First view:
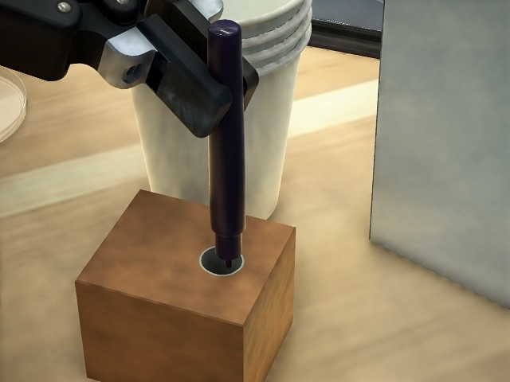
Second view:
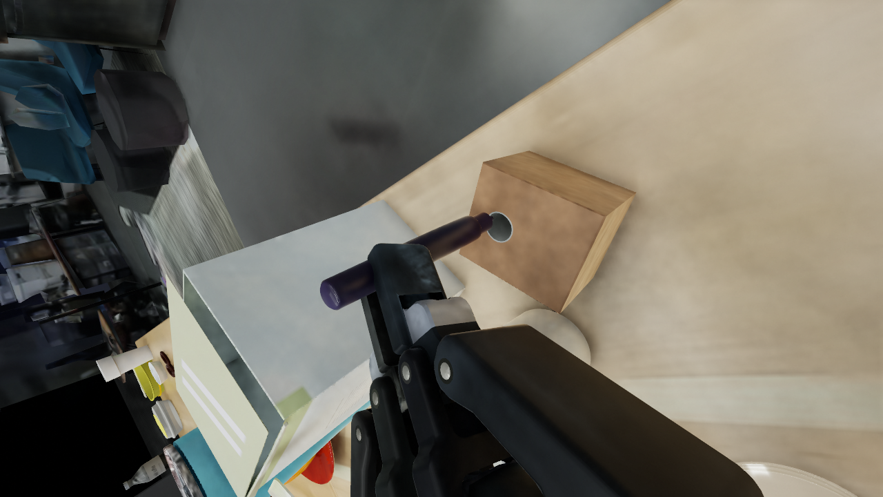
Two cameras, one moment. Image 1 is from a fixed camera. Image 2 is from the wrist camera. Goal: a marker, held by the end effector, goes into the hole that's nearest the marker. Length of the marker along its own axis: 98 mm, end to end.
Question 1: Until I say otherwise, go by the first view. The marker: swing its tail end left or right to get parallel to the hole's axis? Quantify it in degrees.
0°
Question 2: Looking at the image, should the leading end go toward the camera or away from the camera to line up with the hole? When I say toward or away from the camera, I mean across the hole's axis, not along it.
Away
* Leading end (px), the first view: (228, 267)
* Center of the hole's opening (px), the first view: (221, 260)
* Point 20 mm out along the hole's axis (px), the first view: (220, 217)
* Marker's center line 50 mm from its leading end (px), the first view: (225, 153)
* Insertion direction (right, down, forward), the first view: [0.00, 0.77, 0.63]
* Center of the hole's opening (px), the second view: (498, 227)
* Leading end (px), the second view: (492, 217)
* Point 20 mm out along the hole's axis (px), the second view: (476, 238)
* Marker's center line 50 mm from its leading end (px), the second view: (428, 249)
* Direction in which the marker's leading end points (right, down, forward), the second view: [0.62, -0.31, 0.72]
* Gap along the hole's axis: 1 mm
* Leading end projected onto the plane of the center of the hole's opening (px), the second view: (493, 217)
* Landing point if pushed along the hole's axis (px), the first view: (228, 270)
